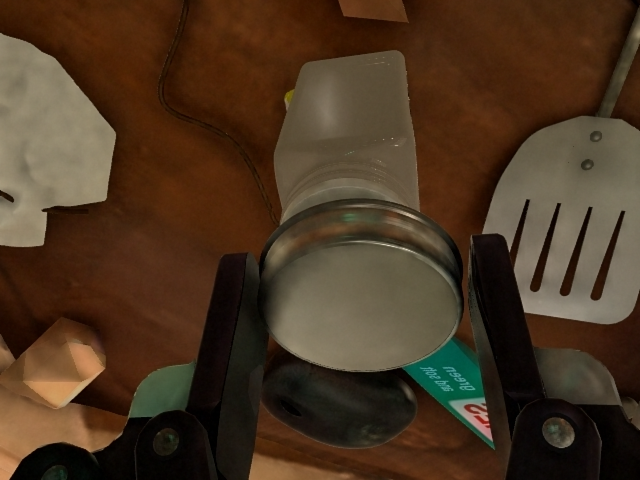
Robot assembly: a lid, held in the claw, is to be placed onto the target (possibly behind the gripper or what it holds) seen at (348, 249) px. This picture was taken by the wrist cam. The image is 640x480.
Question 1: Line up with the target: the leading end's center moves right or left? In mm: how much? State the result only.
Left, 3 mm

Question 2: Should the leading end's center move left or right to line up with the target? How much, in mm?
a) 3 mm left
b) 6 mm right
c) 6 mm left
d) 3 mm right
a

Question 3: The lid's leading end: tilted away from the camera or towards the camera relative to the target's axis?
Towards

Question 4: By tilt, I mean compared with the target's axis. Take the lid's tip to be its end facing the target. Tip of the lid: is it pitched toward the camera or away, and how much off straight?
Toward, 7.8°

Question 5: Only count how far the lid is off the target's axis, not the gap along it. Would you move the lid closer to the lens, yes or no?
No
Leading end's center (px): (359, 275)
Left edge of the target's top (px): (277, 246)
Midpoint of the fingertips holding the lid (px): (359, 261)
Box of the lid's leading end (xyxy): [259, 196, 462, 337]
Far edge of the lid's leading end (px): (356, 337)
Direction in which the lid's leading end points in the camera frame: [0.06, -0.68, 0.73]
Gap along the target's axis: 28 mm
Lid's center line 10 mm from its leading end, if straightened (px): (359, 305)
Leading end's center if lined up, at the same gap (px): (344, 319)
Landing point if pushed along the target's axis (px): (360, 207)
